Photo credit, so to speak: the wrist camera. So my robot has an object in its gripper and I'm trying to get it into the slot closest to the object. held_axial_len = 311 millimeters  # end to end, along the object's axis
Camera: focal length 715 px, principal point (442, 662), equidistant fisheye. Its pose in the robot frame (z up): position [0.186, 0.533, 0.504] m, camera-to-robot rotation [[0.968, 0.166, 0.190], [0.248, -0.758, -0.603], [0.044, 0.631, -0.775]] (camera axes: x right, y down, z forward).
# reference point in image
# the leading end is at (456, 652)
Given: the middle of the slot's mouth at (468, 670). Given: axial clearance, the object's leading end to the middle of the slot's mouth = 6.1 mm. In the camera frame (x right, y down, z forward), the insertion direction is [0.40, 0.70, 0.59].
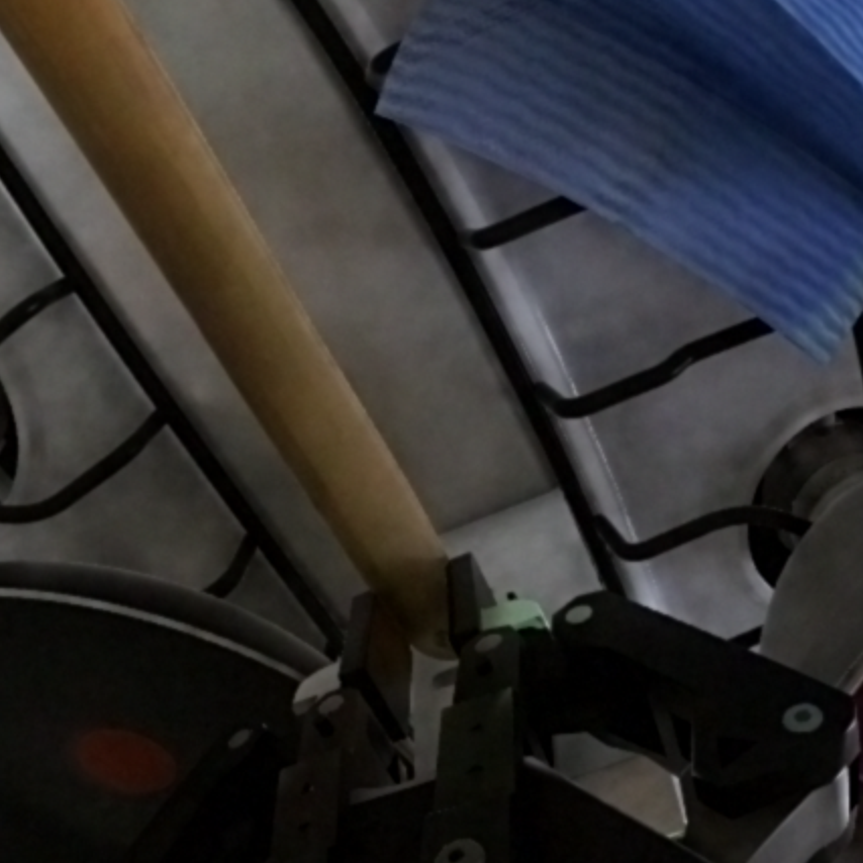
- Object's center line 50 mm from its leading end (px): (373, 520)
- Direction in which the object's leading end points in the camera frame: [0.38, 0.57, 0.73]
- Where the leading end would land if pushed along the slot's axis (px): (465, 667)
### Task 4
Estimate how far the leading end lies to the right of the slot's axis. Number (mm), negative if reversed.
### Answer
-0.3
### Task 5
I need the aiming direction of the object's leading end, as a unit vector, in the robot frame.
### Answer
[0.60, -0.78, -0.19]
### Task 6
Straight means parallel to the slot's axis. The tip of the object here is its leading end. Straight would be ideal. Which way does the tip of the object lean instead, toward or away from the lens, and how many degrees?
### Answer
Away from the lens, 10.5°
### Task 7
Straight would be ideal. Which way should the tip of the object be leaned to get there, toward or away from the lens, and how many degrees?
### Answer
Toward the lens, 10.5°
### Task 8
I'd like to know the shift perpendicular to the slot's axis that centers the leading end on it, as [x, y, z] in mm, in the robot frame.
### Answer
[0.6, 0.5, 1.6]
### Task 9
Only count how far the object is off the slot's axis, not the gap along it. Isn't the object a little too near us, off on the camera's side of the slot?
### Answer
No
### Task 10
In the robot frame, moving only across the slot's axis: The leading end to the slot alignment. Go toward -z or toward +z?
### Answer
+z
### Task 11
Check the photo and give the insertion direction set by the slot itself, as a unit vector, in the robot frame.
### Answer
[0.61, -0.79, 0.00]
